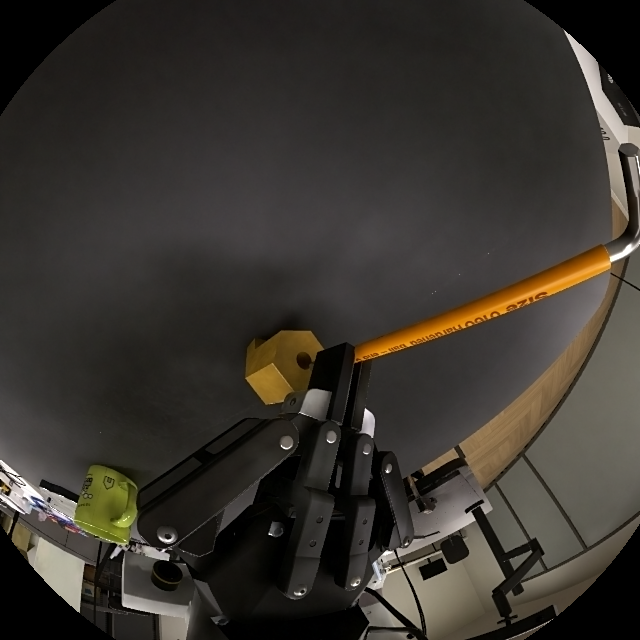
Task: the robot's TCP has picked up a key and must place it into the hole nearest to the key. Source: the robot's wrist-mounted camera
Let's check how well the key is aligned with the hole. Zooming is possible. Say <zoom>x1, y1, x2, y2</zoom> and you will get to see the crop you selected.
<zoom>260, 310, 360, 410</zoom>
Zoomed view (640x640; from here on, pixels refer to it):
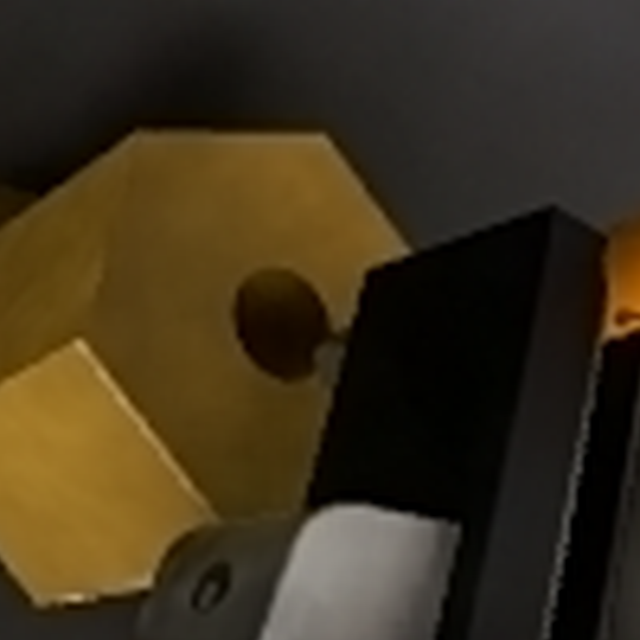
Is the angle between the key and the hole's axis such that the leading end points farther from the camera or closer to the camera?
farther
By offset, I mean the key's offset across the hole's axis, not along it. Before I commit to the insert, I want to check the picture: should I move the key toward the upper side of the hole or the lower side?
Move it toward the upper side in the picture.
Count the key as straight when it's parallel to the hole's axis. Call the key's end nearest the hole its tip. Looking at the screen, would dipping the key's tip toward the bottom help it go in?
Yes
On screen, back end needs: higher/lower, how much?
Higher, 4.4°
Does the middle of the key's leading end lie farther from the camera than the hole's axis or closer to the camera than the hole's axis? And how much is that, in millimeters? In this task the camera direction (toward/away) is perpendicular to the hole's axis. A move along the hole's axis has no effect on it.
closer, 3 mm
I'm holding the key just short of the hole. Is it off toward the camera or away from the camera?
It's off toward the camera.
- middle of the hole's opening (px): (283, 324)
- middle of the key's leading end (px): (337, 368)
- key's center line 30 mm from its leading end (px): (582, 292)
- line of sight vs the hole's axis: 40.7 deg
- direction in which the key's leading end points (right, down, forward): [-0.62, 0.32, 0.72]
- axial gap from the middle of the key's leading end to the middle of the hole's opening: 7 mm
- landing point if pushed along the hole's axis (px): (287, 390)
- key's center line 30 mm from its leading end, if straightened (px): (584, 256)
